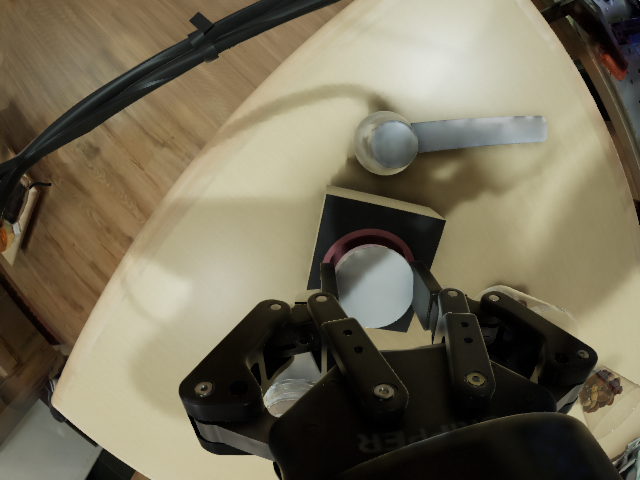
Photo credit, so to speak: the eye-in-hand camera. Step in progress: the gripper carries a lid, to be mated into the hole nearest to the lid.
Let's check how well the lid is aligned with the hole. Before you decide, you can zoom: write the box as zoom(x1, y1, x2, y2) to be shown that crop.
zoom(290, 190, 440, 340)
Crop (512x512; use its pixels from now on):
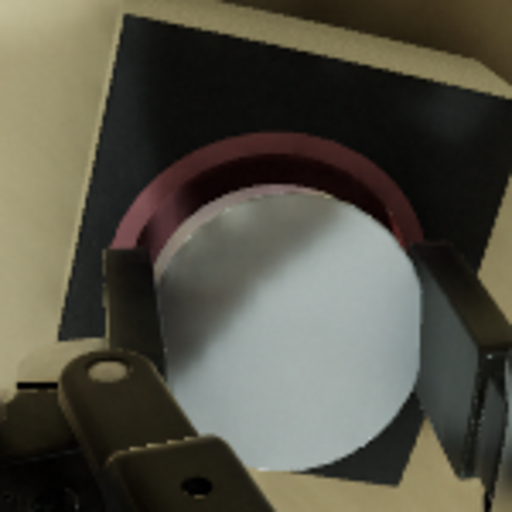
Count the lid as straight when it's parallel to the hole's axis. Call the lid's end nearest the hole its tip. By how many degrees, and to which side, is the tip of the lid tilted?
5° to the left
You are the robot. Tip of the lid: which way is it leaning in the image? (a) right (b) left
b
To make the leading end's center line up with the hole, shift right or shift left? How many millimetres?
0 mm
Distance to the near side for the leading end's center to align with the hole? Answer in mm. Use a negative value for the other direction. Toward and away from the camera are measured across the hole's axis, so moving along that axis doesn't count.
0
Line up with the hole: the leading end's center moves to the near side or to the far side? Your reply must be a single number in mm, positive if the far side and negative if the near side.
0
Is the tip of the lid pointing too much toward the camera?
No
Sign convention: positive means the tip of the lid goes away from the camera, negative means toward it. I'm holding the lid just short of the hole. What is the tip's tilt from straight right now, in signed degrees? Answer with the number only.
15
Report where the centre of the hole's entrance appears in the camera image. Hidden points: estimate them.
(268, 289)
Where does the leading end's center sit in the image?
(274, 316)
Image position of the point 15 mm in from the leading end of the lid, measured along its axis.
(288, 333)
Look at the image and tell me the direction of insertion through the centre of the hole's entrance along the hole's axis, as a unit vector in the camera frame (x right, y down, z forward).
[0.03, -0.33, 0.94]
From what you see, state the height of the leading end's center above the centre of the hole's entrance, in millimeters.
9 mm
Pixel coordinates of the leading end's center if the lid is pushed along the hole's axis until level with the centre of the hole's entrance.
(268, 292)
